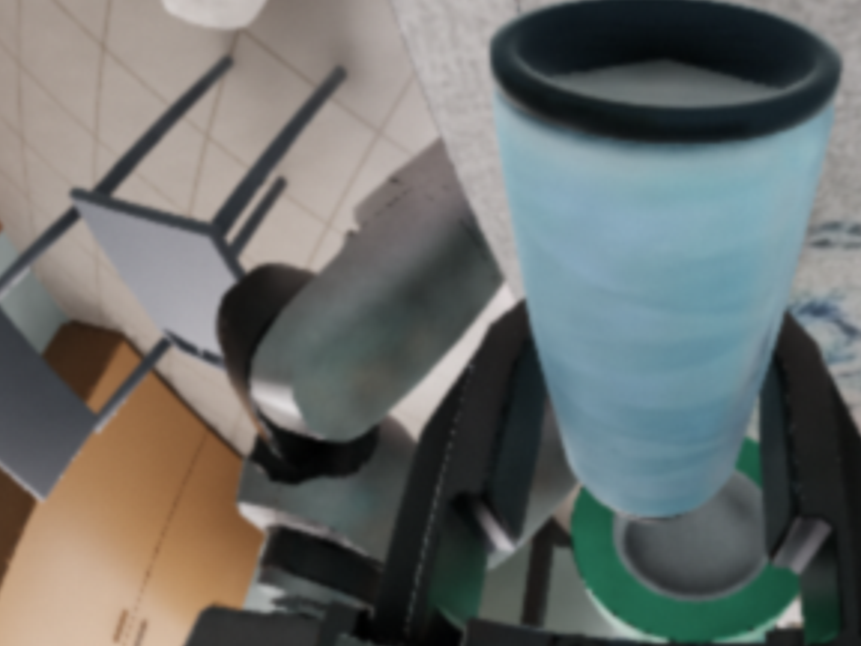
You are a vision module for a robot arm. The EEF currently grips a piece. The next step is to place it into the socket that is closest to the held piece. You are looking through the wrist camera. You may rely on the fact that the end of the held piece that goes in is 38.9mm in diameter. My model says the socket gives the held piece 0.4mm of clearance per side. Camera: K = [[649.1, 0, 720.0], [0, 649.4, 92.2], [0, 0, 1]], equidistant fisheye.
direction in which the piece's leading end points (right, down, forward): [-0.08, 0.92, 0.39]
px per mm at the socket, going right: 3.8
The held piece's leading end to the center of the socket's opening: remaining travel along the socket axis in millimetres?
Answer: Can't tell exactly at this size: roughly 7 to 26 mm. A closer look would settle it.
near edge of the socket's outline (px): (696, 595)
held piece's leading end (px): (651, 474)
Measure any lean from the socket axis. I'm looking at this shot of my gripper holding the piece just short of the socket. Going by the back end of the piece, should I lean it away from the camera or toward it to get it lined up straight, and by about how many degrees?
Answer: Toward the camera, 9°
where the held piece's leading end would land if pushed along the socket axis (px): (654, 508)
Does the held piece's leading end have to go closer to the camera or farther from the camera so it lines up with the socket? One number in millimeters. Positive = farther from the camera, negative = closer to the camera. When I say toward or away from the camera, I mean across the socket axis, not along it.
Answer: -5.5
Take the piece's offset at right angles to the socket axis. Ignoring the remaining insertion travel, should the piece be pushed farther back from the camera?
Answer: No.
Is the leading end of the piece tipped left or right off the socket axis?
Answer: left
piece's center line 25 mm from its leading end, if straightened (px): (648, 428)
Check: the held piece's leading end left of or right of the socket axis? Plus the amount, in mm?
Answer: 10.7 mm left
